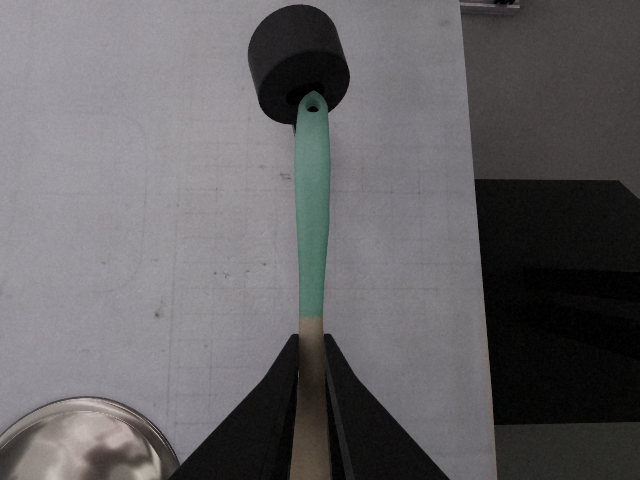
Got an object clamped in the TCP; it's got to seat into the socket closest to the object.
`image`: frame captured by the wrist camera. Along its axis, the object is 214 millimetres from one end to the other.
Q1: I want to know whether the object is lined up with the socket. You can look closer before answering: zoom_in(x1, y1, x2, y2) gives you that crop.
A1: zoom_in(240, 30, 400, 190)
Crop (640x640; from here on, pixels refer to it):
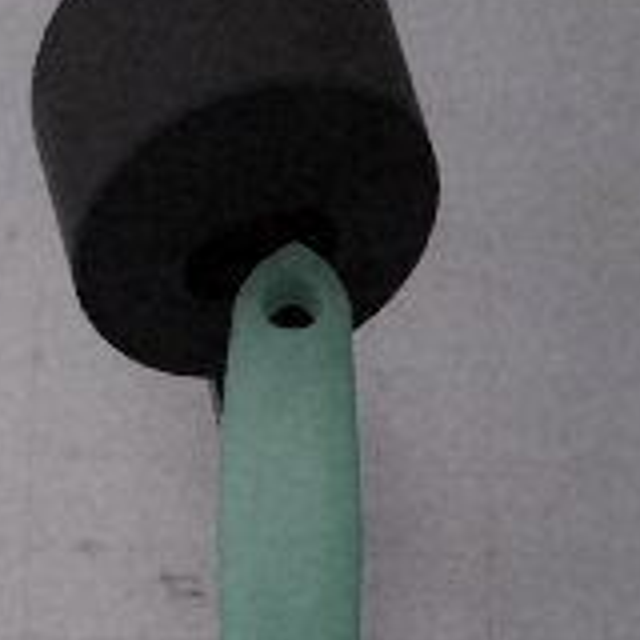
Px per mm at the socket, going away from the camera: 5.7
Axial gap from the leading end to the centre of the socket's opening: 1.4 mm
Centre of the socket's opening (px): (260, 259)

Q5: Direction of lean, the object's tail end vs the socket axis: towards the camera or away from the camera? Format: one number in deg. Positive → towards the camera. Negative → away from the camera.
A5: 3

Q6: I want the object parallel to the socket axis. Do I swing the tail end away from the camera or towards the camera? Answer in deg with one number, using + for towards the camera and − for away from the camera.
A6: -3
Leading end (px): (295, 258)

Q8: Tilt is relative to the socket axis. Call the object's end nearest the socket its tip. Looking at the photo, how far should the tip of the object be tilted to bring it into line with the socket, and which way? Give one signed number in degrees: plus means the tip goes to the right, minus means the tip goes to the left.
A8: -15°
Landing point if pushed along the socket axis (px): (292, 248)
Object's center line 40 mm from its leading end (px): (294, 567)
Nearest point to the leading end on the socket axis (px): (263, 270)

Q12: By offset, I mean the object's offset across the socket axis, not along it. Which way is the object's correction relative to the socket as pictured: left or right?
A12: Left

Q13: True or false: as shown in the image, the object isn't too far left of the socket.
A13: True
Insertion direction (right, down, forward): [-0.27, -0.96, 0.07]
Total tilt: 16 degrees
